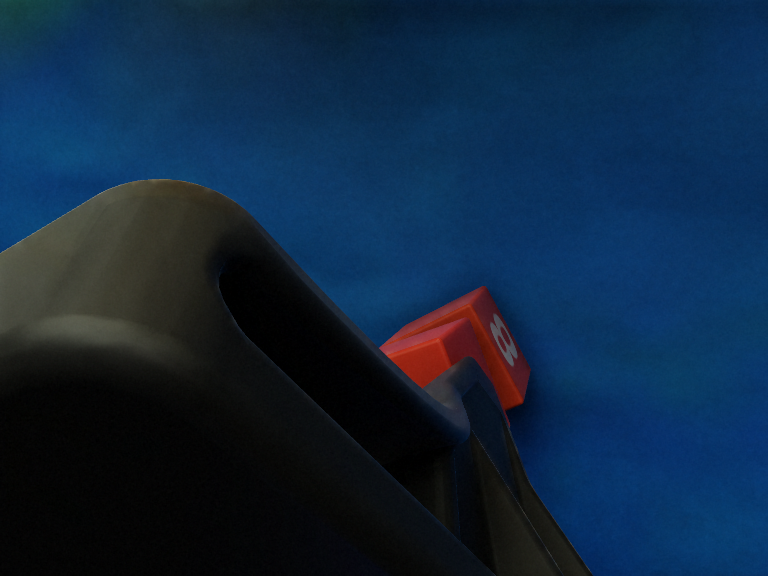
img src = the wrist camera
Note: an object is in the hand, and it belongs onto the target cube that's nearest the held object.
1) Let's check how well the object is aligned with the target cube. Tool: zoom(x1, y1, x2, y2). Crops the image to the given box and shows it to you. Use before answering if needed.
zoom(270, 130, 600, 460)
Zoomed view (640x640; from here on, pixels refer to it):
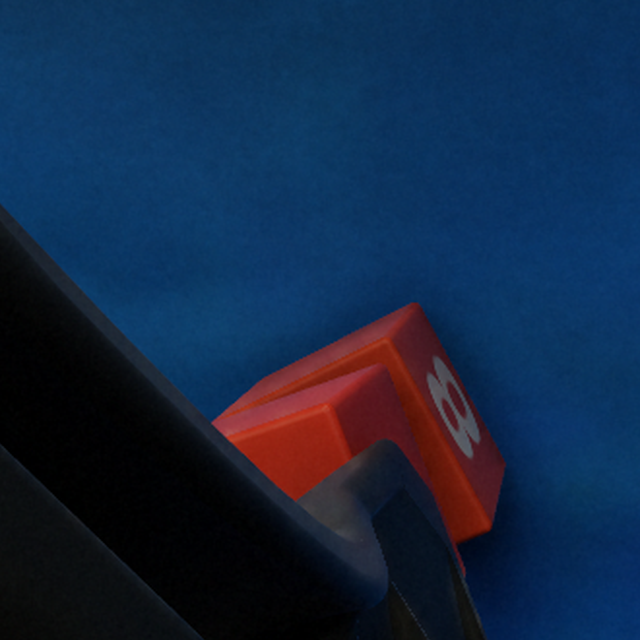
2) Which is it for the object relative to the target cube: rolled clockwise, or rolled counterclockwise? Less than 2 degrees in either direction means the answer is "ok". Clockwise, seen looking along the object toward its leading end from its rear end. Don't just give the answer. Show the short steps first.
Across its leading end, its midline runs from [284, 396] to [364, 604]
Matched to the target cube, that would run from [273, 400] to [375, 600]
So it's rolled about 6° clockwise
Final answer: clockwise
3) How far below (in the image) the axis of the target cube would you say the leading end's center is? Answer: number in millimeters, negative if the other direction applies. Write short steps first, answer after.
Leading end at [324, 500], target cube at [344, 478]
Gap along the axis ≈ 4.6 mm
Pushed straight on, it lands at [331, 489]
Its miss has a component of 12.4 px down in the image
Scale that way ≈ 6.97 px/mm
Offset = 12.4 / 6.97 = 1.8 mm
Final answer: 1.8
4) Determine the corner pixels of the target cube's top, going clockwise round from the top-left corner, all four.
[202, 427], [388, 333], [495, 532], [303, 613]
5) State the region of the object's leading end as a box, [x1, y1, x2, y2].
[189, 359, 469, 631]
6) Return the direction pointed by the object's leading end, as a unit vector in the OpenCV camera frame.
[0.34, -0.10, 0.94]
